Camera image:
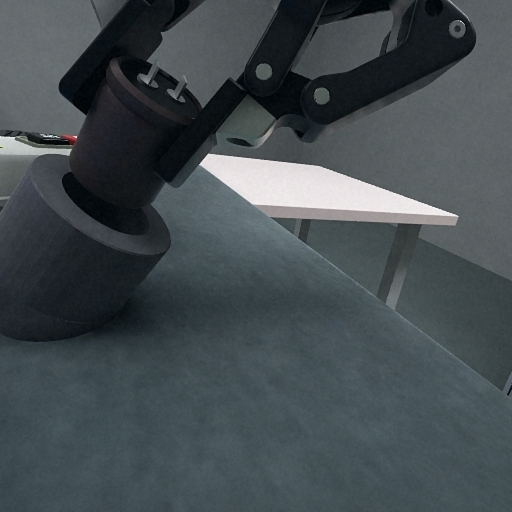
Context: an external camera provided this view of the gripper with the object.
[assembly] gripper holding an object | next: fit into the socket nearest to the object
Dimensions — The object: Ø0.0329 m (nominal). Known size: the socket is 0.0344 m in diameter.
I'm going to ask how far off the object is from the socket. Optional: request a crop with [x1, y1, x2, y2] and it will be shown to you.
[0, 10, 260, 270]
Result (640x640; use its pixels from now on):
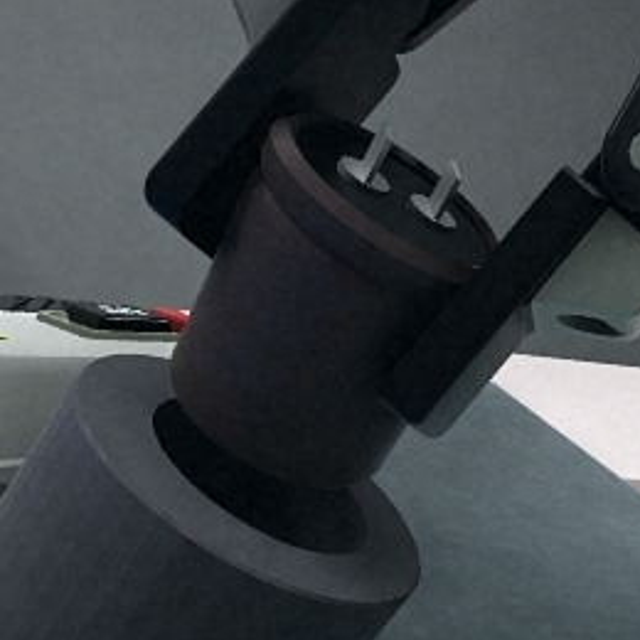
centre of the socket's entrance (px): (268, 475)
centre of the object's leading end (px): (281, 412)
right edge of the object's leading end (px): (379, 470)
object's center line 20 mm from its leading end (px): (338, 307)
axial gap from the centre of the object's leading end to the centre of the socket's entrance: 0.0075 m
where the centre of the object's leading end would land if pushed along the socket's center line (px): (255, 450)
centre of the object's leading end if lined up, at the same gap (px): (295, 437)
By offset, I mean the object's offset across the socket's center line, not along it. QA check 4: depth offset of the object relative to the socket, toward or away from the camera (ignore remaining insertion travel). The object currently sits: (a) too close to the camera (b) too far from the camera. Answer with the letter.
b
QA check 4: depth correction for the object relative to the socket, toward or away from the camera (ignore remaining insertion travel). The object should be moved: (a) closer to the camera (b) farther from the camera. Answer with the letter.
a
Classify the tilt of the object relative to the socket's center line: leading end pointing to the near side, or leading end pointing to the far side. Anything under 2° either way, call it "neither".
far side
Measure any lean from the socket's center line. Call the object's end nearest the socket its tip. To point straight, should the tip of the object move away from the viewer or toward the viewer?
toward
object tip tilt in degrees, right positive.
5
